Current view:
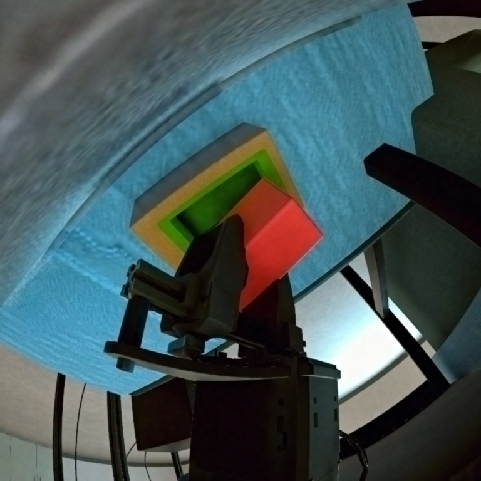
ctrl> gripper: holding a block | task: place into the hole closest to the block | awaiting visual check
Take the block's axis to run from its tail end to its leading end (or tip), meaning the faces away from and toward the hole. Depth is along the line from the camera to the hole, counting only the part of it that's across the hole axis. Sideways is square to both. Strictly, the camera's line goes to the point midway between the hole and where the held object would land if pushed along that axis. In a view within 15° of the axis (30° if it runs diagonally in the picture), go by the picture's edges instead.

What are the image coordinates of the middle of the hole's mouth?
(226, 208)

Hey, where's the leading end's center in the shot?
(240, 234)

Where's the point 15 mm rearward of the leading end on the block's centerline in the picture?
(250, 249)

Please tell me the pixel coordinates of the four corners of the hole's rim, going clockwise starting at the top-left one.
(169, 221), (257, 159), (278, 198), (199, 253)

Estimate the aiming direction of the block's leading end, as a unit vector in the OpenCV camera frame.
[-0.32, -0.50, 0.81]

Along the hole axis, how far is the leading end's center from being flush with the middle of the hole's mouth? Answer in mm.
19.3 mm

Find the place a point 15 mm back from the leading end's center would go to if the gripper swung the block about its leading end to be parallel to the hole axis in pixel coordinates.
(249, 250)

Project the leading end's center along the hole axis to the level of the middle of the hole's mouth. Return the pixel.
(231, 217)

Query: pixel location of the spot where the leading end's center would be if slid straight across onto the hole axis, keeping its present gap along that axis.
(235, 224)

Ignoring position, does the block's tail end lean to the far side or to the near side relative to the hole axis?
near side

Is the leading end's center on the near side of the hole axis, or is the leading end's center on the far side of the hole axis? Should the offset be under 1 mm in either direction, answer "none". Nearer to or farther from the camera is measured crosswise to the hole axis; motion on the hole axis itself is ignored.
far side

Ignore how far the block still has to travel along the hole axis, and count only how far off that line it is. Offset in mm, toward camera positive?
-7.2 mm

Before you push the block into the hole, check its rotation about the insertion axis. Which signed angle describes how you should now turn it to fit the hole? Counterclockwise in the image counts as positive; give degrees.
-12°

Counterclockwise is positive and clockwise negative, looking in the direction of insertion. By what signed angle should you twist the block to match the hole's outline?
-12°

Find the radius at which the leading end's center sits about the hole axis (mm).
7.2
